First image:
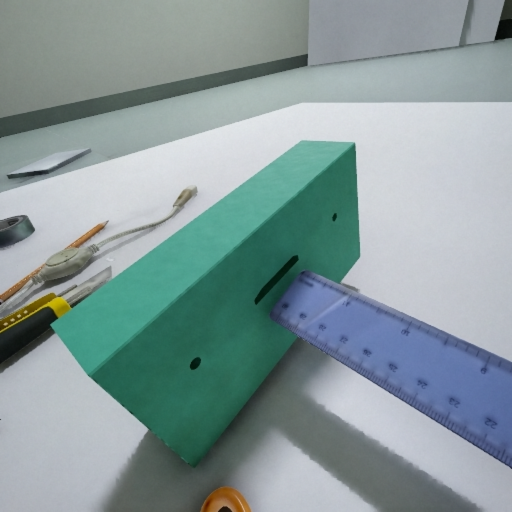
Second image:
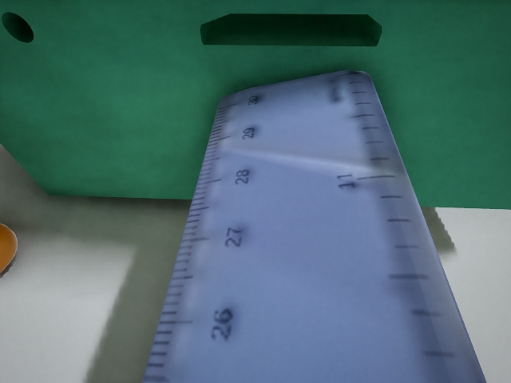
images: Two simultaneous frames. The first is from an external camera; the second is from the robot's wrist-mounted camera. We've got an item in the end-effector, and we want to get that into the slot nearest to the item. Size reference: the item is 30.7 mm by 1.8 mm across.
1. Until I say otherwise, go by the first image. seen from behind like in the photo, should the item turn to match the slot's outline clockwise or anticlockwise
clockwise

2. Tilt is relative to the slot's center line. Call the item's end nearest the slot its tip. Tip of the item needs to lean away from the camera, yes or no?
Yes

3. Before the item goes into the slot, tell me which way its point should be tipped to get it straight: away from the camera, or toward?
Away

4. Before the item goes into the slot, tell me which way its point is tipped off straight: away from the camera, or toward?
Toward

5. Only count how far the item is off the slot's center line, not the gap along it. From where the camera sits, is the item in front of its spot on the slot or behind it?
behind

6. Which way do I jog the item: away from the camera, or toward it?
toward

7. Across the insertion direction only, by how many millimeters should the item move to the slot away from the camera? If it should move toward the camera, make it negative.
-8 mm

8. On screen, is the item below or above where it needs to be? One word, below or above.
below

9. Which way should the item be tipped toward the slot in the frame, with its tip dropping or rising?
dropping

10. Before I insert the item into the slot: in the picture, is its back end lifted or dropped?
Dropped
